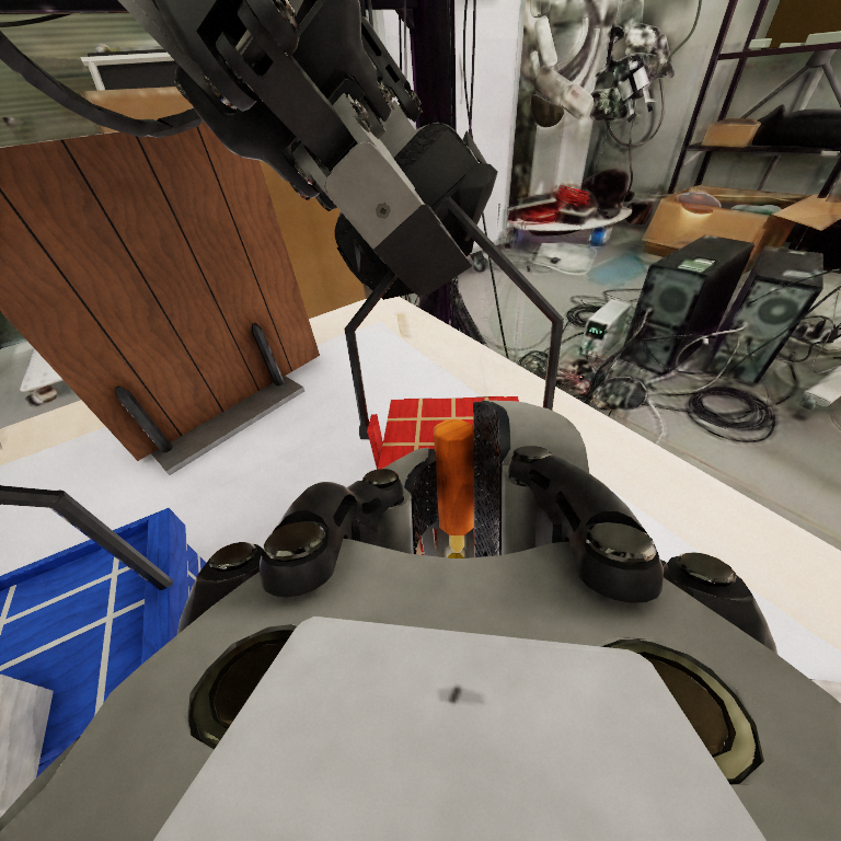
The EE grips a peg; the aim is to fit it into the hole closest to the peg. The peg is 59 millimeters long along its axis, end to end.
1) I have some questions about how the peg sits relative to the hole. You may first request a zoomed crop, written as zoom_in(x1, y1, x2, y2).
zoom_in(400, 460, 510, 570)
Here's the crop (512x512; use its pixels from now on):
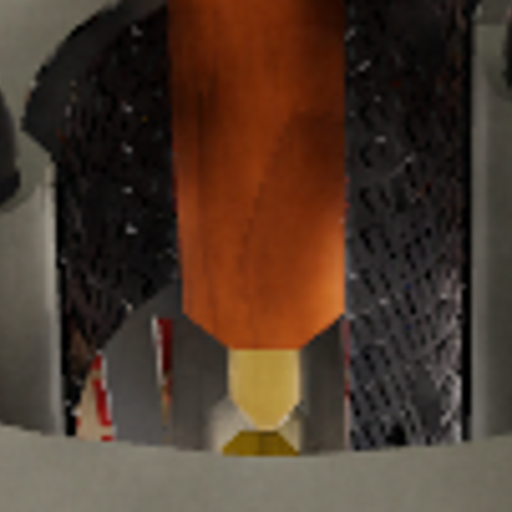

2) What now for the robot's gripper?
Swing the peg's tail end 12° towards the camera, pivoting on its bottom. Move the peg 0.8 mm left and 0.5 mm towards the camera. Then slide it straight in.
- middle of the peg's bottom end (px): (266, 417)
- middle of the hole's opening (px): (258, 434)
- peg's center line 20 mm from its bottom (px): (261, 253)
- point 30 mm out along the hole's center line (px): (250, 243)
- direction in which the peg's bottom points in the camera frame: [0.07, 0.85, 0.51]
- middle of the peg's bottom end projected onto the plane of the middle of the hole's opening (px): (266, 428)
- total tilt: 12°
